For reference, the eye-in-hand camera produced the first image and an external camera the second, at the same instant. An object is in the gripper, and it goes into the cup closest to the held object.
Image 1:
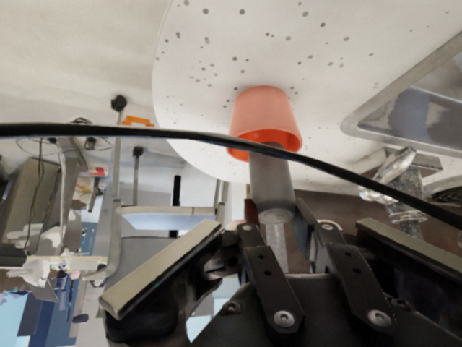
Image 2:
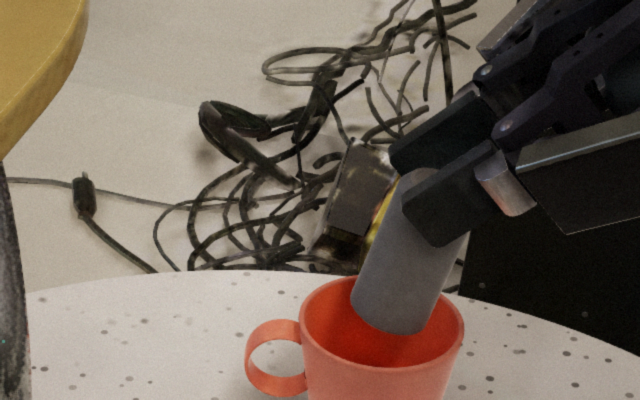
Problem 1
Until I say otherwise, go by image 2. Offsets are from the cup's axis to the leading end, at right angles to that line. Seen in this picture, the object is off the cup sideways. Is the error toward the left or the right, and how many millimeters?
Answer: Toward the right, 1 mm
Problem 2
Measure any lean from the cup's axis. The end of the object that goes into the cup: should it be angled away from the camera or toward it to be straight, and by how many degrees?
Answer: Away from the camera, 2°
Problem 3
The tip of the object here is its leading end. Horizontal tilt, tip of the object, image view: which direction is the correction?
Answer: Right
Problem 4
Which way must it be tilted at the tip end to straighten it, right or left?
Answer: right
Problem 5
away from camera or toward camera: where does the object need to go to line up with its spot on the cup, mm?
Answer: away from camera, 2 mm
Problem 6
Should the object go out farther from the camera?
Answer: Yes
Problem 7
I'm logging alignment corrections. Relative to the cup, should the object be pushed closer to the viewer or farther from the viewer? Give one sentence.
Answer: It should be pushed farther from the viewer.
